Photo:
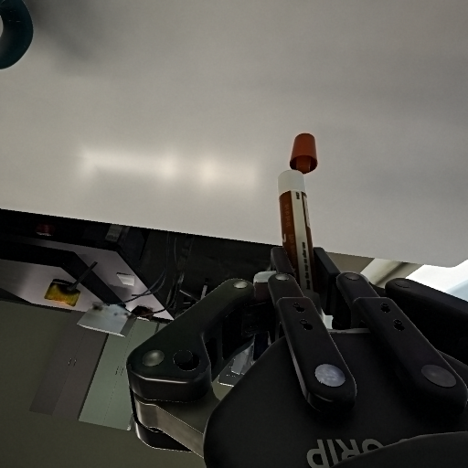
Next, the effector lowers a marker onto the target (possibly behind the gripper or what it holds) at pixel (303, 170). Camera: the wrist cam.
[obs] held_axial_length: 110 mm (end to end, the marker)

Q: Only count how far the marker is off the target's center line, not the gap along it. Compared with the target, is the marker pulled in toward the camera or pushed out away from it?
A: Pulled in
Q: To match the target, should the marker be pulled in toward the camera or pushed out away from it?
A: Pushed out
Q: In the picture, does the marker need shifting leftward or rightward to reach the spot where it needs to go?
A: It needs shifting rightward.
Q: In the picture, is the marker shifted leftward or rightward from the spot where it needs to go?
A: It's shifted leftward.
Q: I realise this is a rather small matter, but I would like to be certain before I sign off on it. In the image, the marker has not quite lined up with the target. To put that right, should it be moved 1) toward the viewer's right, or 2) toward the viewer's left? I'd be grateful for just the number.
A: 1
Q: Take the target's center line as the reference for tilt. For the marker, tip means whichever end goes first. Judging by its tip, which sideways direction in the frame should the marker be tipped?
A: Right
